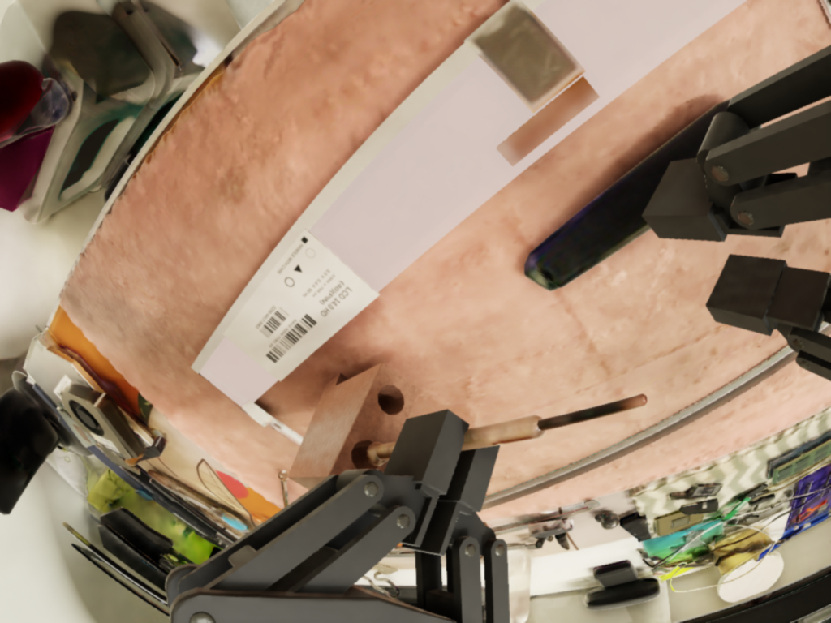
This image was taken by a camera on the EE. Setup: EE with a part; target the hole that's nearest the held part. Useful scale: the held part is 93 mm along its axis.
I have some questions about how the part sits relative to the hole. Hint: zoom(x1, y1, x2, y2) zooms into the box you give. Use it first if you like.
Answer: zoom(310, 390, 410, 490)
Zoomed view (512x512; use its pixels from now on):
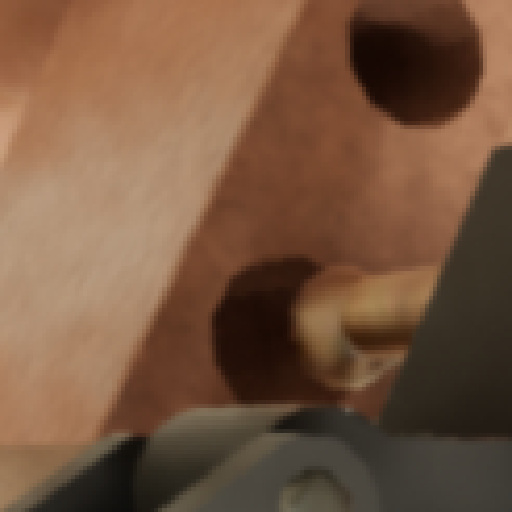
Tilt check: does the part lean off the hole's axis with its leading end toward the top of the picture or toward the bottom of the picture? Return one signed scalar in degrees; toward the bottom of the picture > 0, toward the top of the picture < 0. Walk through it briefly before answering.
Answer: Leading end at [336, 328]
10 mm back along its center line: [417, 319]
If it were straight, that would be at [417, 316]
The difference has a component of 2.6 px toward the bottom of the picture
At about 15.79 px/mm, that's 2.6 / 15.79 = 0.2 mm
Its rear end leans asin(0.2 / 10) = 1° that way, so its leading end points toward the top of the picture
=> -1
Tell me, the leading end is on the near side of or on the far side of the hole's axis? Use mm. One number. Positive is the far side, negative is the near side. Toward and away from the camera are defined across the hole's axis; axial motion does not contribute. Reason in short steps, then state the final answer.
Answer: Leading end at [336, 328], hole at [288, 338]
Gap along the axis ≈ 1.0 mm
Pushed straight in, it lands at [328, 329]
Its miss has a component of 40.8 px to the far side
Scale that way ≈ 13.06 px/mm
Offset = 40.8 / 13.06 = 3.1 mm
=> 3.1
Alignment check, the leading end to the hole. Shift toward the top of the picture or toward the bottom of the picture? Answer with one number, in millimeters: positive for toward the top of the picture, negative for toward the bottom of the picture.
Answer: -0.2
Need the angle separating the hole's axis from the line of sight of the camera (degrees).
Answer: 29
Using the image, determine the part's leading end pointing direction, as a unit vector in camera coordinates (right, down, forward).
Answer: [-0.58, 0.35, 0.73]
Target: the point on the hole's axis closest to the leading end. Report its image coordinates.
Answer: [296, 337]
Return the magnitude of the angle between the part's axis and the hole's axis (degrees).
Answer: 1
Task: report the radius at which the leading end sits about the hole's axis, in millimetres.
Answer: 3.1
